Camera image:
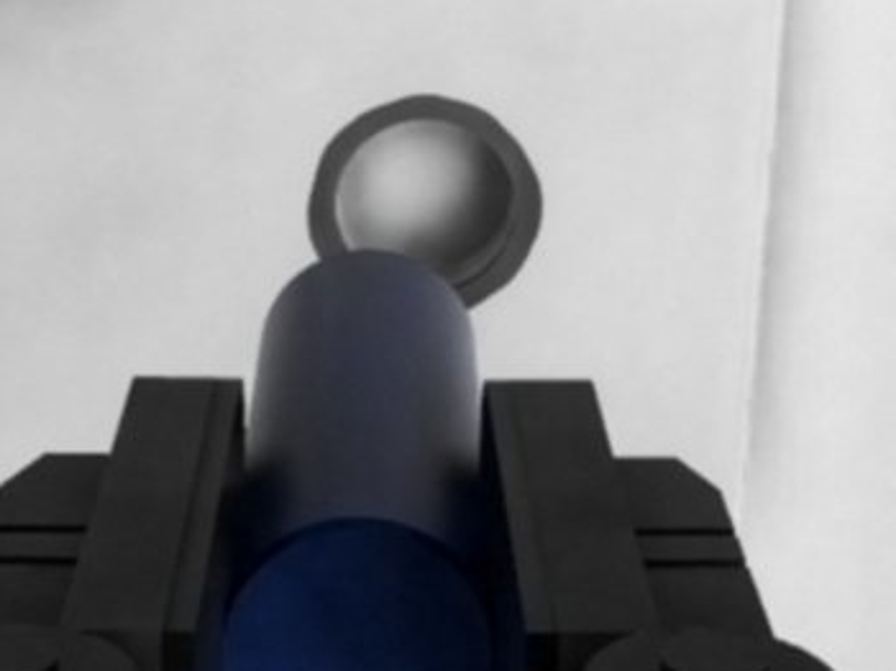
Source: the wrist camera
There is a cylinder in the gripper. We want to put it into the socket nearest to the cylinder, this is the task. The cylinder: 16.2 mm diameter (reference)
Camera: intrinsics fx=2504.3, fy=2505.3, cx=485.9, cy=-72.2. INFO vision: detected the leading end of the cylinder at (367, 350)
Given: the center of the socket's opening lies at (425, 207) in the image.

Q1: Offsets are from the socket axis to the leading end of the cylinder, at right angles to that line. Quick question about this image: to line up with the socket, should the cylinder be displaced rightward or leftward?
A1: It should be displaced rightward.
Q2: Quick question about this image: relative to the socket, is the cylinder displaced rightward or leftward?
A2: It's displaced leftward.
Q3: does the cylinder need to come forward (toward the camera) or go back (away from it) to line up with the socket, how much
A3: back, 3.3 mm
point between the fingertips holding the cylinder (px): (359, 572)
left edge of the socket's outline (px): (334, 206)
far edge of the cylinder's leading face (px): (366, 451)
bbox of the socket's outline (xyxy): [335, 120, 515, 293]
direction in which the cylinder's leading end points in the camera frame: [-0.03, -0.19, 0.98]
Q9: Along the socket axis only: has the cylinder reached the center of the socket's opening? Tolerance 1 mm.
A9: no
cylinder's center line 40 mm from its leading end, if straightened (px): (356, 581)
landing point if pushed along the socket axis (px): (376, 173)
